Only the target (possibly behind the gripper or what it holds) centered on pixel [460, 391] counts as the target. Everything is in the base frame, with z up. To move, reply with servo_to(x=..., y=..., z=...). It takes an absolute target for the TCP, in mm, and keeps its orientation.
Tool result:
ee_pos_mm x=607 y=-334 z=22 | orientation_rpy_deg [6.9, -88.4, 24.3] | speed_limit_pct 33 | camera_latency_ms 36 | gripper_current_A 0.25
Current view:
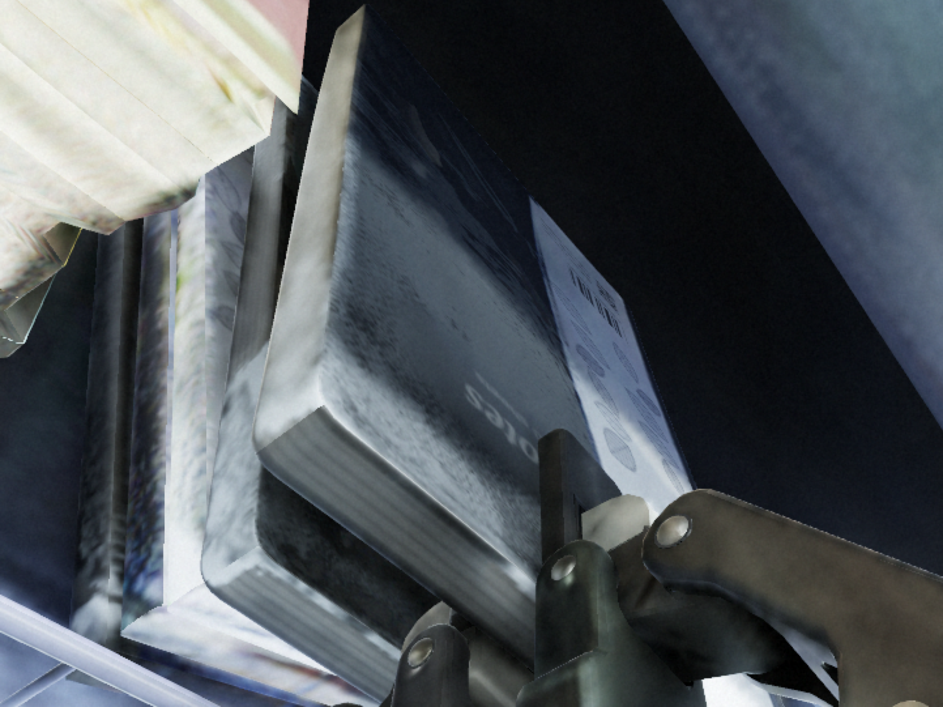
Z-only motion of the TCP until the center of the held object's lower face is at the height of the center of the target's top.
servo_to(x=607, y=-334, z=-2)
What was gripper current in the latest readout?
0.25 A
